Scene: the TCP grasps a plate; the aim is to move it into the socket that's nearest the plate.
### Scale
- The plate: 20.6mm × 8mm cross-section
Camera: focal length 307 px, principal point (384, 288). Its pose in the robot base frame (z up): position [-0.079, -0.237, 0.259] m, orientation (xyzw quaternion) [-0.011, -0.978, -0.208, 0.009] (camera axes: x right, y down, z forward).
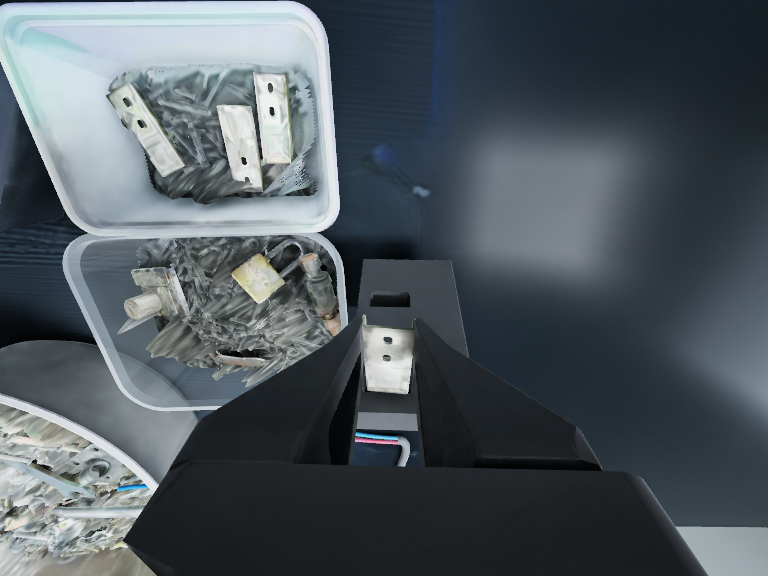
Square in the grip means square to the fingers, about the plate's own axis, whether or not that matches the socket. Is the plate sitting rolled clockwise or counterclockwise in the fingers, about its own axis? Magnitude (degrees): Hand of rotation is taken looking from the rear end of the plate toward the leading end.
Clockwise, 4°
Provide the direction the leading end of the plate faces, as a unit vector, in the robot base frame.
[0.00, 0.92, -0.39]
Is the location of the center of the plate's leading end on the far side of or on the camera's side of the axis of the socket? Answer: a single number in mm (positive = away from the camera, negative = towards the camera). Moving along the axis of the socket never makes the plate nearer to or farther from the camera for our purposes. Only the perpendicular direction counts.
-5
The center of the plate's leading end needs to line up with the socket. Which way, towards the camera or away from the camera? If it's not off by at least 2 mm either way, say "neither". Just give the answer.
Away
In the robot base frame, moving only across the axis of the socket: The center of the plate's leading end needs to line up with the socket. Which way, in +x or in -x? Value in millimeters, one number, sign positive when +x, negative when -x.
0
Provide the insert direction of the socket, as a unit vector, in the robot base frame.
[0.00, 0.93, -0.36]
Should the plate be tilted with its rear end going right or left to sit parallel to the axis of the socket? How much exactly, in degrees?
0°
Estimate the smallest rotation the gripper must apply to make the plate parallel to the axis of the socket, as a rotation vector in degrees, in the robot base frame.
[1, 0, 0]
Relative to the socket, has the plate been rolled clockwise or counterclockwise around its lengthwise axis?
Clockwise
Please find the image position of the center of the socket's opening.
(387, 379)
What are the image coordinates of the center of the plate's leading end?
(388, 385)
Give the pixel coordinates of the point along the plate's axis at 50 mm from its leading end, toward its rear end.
(388, 327)
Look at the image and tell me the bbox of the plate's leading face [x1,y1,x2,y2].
[367, 376, 408, 394]
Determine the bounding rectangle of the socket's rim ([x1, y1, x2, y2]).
[362, 367, 413, 392]
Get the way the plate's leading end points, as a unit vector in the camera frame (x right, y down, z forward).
[0.00, 0.68, 0.73]
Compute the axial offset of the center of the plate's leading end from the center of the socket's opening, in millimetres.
3 mm
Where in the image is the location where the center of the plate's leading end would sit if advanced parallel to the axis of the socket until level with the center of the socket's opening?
(388, 387)
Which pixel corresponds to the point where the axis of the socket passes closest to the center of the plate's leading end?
(387, 377)
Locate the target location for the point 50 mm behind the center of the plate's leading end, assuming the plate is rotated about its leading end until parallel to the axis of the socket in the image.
(388, 325)
